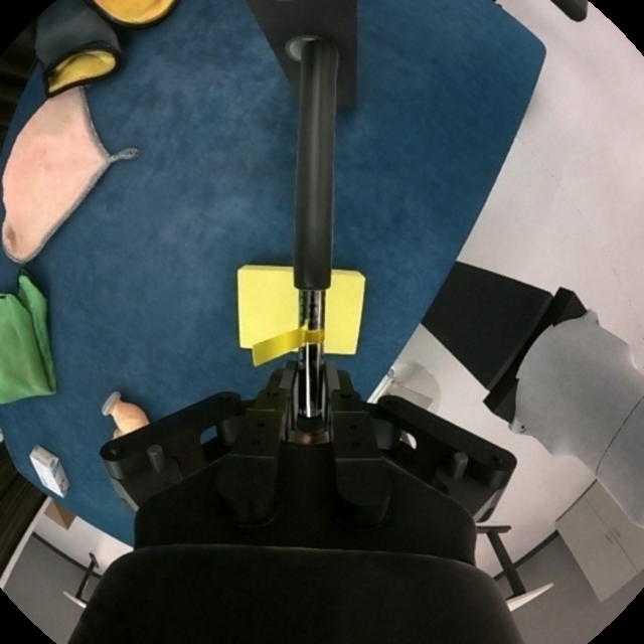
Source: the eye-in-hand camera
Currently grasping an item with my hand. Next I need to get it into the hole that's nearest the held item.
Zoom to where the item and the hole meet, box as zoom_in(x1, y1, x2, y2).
zoom_in(200, 0, 450, 250)
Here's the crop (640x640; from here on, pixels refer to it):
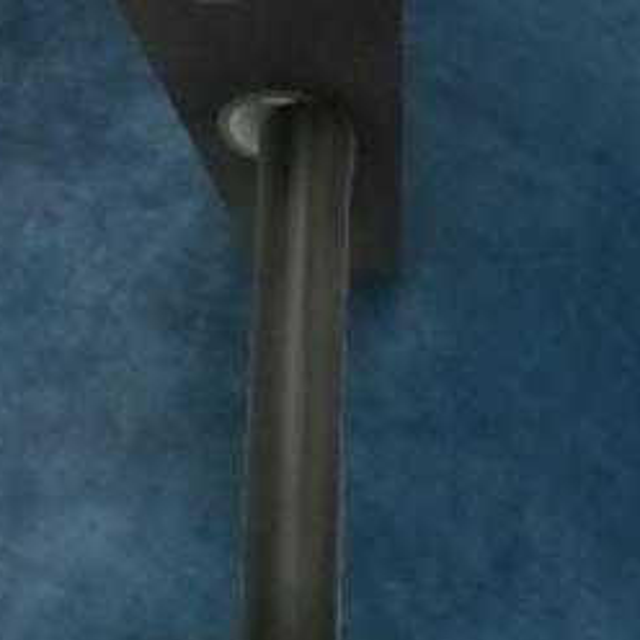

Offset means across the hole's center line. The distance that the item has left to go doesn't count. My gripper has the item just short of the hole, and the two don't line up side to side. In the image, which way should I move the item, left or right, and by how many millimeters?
Left, 6 mm

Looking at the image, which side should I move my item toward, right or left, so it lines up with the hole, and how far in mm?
Left, 6 mm

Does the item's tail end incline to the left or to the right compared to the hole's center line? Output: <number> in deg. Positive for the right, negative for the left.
-1

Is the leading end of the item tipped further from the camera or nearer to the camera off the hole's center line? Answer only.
Further

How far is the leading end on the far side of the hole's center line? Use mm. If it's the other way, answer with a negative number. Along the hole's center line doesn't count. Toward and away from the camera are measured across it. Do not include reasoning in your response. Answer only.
-7

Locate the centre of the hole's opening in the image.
(277, 128)

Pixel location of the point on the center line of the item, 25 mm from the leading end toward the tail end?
(303, 217)

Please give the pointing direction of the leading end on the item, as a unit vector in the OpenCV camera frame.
[0.03, -0.97, -0.23]

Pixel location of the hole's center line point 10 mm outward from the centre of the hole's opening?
(276, 162)

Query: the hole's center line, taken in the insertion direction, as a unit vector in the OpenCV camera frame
[0.01, -0.95, -0.32]

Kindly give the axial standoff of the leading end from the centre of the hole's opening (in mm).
5

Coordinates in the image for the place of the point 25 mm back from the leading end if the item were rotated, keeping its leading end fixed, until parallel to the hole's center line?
(306, 223)

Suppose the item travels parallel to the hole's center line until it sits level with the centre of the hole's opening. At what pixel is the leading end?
(307, 111)
